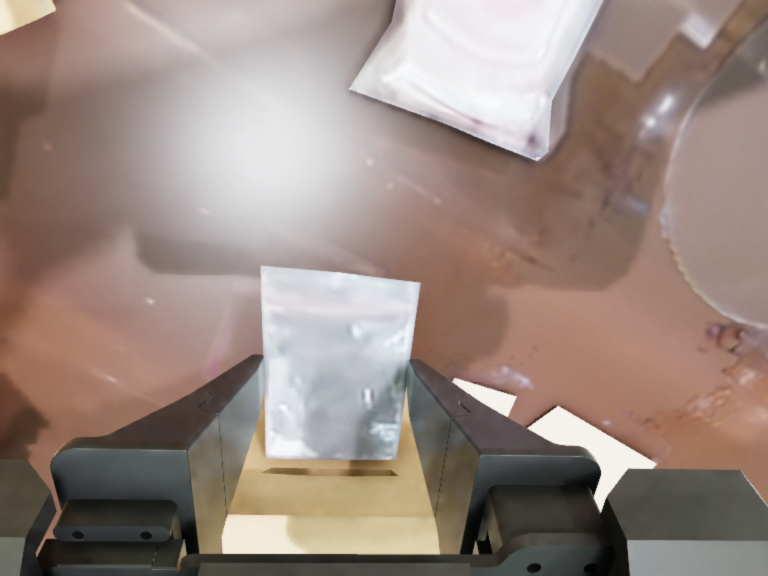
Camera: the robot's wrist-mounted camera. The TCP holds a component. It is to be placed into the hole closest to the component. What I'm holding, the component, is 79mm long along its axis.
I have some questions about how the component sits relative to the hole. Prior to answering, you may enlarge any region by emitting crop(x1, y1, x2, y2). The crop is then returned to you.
crop(170, 190, 510, 530)
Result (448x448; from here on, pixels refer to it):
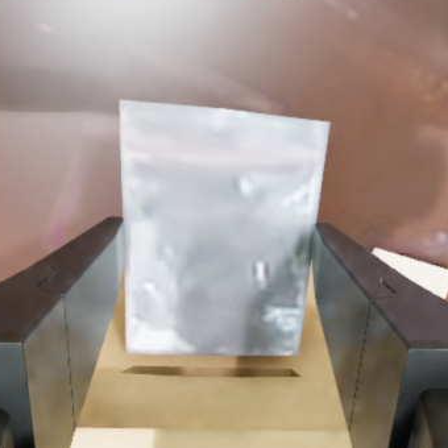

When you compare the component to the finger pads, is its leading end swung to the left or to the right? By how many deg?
1 degree right

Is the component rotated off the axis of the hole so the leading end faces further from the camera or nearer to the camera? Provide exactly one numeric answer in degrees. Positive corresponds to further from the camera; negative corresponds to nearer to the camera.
0

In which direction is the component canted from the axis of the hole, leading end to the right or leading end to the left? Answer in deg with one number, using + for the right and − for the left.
1

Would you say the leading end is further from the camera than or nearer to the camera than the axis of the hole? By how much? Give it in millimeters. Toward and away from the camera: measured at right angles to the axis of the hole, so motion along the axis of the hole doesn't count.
3.1 mm further

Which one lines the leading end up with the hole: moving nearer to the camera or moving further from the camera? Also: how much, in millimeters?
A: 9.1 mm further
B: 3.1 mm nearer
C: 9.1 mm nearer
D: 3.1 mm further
B
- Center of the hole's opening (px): (211,372)
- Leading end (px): (212,354)
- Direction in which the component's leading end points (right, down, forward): [-0.06, 0.87, 0.49]
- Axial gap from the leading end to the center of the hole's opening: 3.6 mm
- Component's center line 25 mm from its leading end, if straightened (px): (216,284)
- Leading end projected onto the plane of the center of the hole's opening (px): (212,364)
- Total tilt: 1 degree
